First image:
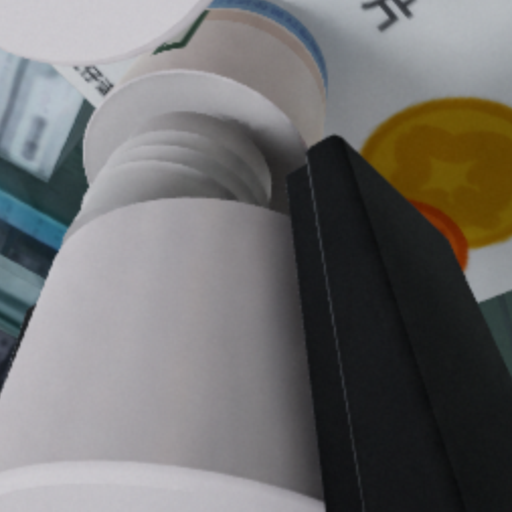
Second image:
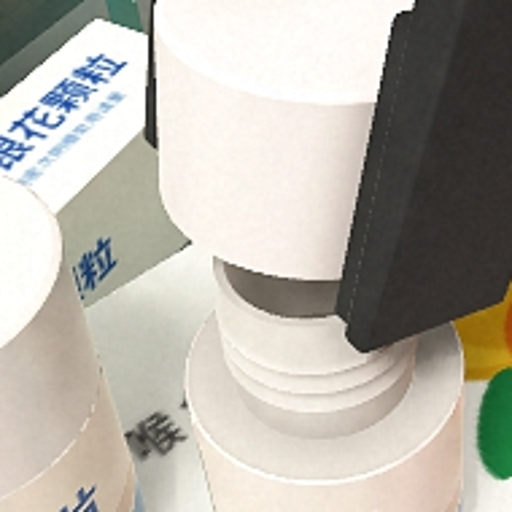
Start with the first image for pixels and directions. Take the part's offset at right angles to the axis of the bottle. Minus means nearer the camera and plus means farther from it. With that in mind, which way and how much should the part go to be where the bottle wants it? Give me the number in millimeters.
+3 mm

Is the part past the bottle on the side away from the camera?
No

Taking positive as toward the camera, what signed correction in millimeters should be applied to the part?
-3 mm

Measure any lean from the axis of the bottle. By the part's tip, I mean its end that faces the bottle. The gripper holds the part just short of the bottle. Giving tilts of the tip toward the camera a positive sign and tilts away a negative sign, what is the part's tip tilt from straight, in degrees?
+4°

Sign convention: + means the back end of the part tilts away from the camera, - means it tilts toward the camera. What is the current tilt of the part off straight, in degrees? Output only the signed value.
+4

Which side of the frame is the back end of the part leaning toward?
Right

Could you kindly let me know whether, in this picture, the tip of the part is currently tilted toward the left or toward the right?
The tip is tilted toward the left.

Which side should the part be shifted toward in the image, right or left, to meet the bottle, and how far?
Left, 8 mm

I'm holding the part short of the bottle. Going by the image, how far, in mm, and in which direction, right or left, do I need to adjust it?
8 mm, left

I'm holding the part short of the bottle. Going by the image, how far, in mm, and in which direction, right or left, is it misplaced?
8 mm, right
